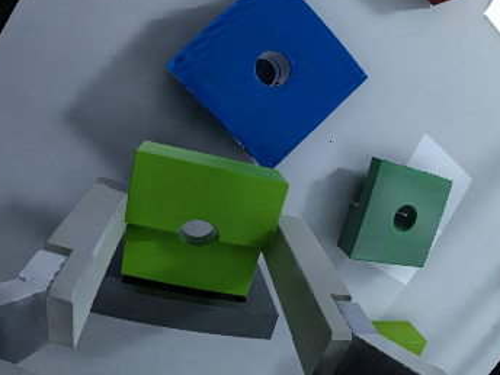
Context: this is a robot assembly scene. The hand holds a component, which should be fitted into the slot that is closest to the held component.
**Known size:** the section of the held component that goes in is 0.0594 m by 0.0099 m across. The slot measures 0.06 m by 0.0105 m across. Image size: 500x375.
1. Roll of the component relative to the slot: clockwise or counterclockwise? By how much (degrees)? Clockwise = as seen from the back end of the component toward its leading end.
0 degrees
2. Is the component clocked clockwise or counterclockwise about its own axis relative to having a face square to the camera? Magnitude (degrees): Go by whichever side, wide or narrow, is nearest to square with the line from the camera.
5 degrees counterclockwise
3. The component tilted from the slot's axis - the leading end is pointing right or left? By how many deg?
1 degree left
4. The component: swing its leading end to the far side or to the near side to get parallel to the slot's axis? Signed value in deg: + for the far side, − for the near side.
-4
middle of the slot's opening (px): (183, 288)
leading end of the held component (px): (184, 280)
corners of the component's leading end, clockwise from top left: (124, 262), (244, 285), (246, 296), (120, 273)
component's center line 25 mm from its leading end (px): (195, 234)
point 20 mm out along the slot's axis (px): (191, 251)
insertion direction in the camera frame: [-0.22, 0.96, 0.19]
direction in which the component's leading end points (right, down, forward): [-0.24, 0.94, 0.25]
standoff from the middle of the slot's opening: 4.2 mm
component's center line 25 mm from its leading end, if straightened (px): (193, 232)
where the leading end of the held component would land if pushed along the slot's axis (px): (183, 288)
